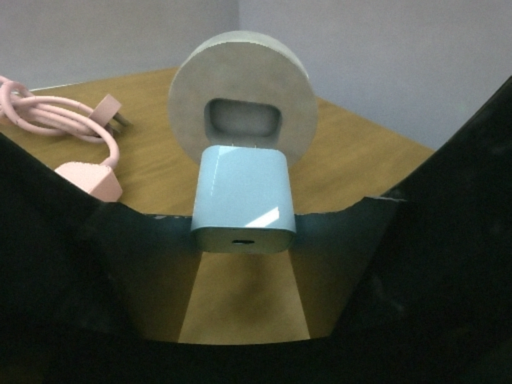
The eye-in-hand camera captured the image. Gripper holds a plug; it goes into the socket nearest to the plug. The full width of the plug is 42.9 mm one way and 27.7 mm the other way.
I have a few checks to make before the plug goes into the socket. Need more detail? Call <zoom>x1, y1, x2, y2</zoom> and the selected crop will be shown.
<zoom>120, 80, 340, 300</zoom>
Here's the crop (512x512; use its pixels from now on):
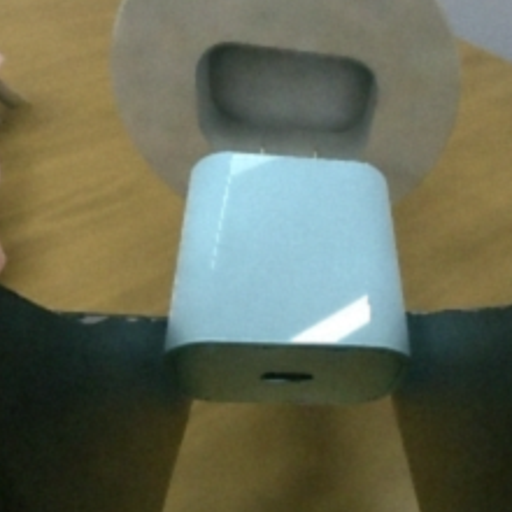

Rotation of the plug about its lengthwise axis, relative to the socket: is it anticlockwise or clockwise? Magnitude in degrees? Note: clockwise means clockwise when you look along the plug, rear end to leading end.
Clockwise, 1°

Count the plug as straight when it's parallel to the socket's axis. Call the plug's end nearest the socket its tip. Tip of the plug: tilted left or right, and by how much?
Left by 5°

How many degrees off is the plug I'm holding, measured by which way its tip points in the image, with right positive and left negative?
-5°

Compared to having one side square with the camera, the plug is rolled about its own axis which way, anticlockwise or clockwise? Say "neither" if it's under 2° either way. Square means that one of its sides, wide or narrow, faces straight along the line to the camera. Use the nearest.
Clockwise

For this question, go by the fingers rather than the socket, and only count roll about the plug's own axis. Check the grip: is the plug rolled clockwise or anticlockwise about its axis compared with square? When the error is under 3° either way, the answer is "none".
Clockwise

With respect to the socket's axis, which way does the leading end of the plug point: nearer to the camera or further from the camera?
Nearer

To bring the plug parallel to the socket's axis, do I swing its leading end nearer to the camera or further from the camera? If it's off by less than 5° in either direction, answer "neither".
Further
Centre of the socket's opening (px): (285, 109)
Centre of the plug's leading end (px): (288, 151)
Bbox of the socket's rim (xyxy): [195, 42, 378, 165]
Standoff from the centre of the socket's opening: 19.6 mm
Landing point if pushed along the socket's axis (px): (293, 111)
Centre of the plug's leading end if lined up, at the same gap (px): (279, 149)
